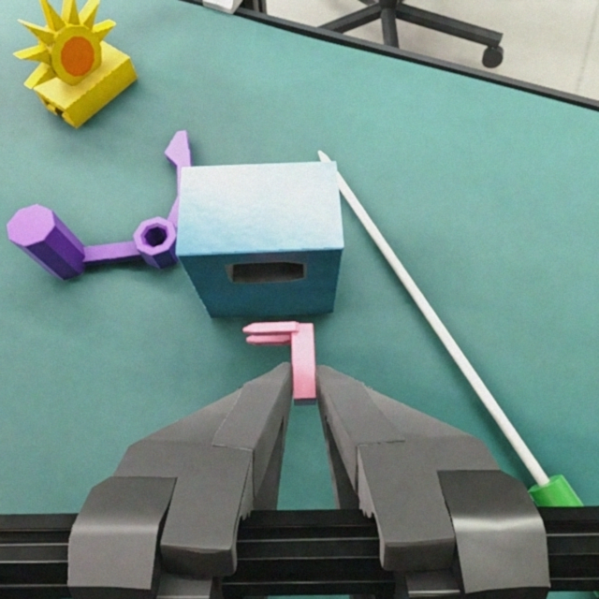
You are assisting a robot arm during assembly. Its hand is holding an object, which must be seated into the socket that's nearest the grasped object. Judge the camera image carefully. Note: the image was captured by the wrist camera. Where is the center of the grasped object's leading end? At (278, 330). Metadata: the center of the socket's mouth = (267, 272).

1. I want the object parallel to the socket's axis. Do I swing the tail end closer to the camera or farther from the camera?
Farther
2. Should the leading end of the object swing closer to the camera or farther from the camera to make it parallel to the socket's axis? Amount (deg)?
Closer, 3.6°
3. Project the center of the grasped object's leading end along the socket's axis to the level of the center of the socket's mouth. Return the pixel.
(277, 283)
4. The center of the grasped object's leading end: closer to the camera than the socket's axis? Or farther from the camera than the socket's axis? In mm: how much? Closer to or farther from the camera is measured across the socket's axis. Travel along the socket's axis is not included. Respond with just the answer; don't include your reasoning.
Farther, 9 mm
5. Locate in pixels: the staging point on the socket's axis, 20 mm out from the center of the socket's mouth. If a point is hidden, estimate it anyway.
(267, 323)
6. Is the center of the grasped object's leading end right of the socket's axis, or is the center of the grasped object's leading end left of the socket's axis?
Right
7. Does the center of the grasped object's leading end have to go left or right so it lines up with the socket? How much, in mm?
Left, 4 mm
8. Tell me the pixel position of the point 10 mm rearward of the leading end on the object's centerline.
(279, 355)
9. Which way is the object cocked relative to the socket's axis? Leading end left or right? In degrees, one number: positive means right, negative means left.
0.5
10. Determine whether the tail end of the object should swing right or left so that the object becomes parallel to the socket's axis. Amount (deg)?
Right, 0.5°
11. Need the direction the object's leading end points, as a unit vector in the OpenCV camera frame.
[-0.04, -0.89, 0.45]
